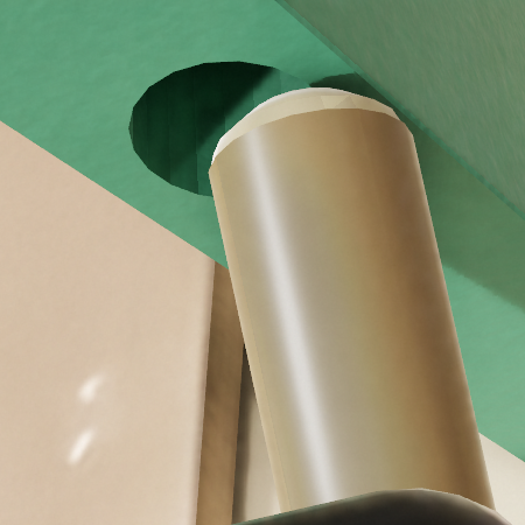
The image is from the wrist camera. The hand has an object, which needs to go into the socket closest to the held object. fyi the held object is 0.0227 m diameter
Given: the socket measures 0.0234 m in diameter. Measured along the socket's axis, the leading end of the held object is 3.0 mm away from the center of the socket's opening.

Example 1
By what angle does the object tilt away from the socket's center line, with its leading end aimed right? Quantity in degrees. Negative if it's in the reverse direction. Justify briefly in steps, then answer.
Leading end at (301, 113)
30 mm back along its center line: (357, 374)
If it were straight, that would be at (317, 351)
The difference has a component of 41.4 px right
At about 9.36 px/mm, that's 41.4 / 9.36 = 4.4 mm
Its back end leans asin(4.4 / 30) = 8° that way, so its leading end points left
=> -8
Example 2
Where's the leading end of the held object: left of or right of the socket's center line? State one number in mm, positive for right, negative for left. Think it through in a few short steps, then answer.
Leading end at (301, 113), socket at (233, 134)
Gap along the axis ≈ 3.0 mm
Pushed straight in, it lands at (299, 91)
Its miss has a component of 68.5 px right
Scale that way ≈ 8.92 px/mm
Offset = 68.5 / 8.92 = 7.7 mm
=> 7.7
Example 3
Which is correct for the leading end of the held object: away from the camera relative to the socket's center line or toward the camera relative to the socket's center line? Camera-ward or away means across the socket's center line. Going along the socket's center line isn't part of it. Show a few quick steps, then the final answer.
Leading end at (301, 113), socket at (233, 134)
Gap along the axis ≈ 3.0 mm
Pushed straight in, it lands at (299, 91)
Its miss has a component of 42.1 px toward the camera
Scale that way ≈ 6.05 px/mm
Offset = 42.1 / 6.05 = 7.0 mm
=> toward
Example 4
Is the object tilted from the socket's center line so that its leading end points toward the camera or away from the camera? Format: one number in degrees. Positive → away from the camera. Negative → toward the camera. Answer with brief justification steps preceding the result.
If it were straight, the object would be seen about 51° from end-on
It's seen about 64° from end-on
Its back end leans 64 - 51 = 13° away from the camera, so its leading end points toward the camera
=> -13
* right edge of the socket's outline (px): (337, 132)
